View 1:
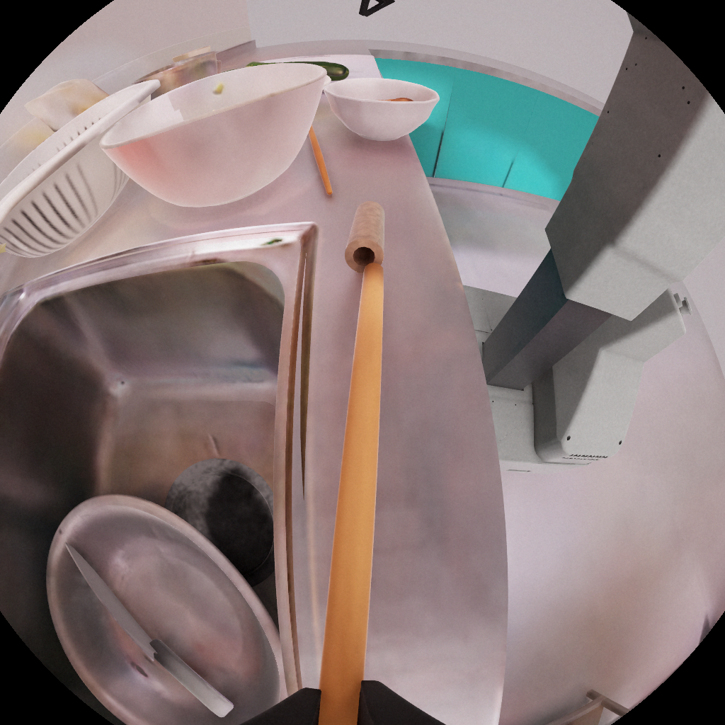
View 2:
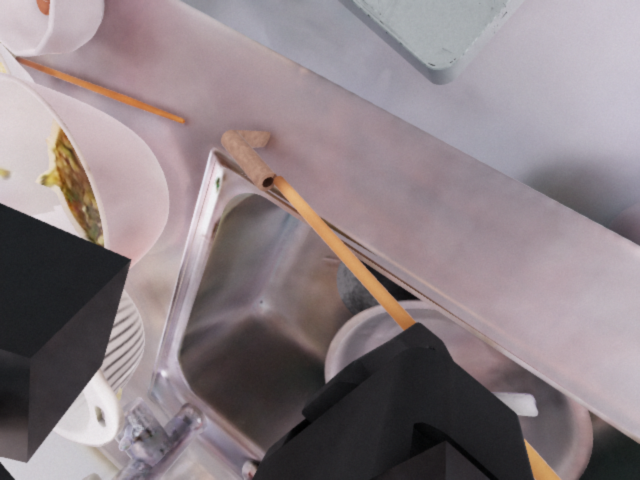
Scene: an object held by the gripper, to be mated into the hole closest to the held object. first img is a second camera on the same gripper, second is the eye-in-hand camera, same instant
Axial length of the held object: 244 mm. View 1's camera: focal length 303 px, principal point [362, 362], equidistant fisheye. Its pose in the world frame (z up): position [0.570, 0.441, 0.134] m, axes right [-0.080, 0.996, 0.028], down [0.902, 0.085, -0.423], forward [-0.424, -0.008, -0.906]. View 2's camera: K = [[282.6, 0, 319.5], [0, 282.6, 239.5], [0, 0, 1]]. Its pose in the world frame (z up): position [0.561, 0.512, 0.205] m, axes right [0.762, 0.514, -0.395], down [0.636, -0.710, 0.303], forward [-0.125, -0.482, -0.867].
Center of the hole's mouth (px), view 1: [364, 256]
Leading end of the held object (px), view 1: [373, 269]
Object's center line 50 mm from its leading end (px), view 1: [366, 378]
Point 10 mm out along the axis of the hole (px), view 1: [362, 270]
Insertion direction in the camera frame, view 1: [0.07, -0.73, 0.68]
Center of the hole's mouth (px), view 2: [267, 182]
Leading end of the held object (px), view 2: [277, 179]
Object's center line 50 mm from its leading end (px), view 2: [327, 235]
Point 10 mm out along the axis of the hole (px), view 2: [276, 192]
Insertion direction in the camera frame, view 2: [-0.60, -0.70, 0.39]
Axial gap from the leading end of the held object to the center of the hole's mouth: 2 mm
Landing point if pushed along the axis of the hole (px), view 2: [275, 177]
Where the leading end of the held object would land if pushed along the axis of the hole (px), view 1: [374, 267]
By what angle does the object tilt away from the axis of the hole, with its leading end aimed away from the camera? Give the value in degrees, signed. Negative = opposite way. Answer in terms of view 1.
-1
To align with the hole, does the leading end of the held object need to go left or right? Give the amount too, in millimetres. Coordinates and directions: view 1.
Left, 4 mm
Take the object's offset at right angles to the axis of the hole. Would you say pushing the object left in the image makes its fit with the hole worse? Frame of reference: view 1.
No
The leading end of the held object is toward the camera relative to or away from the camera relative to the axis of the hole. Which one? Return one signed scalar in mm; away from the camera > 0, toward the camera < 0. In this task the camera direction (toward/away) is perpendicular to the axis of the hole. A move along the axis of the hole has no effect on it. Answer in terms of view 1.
+4
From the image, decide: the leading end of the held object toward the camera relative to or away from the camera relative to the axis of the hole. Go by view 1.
Away
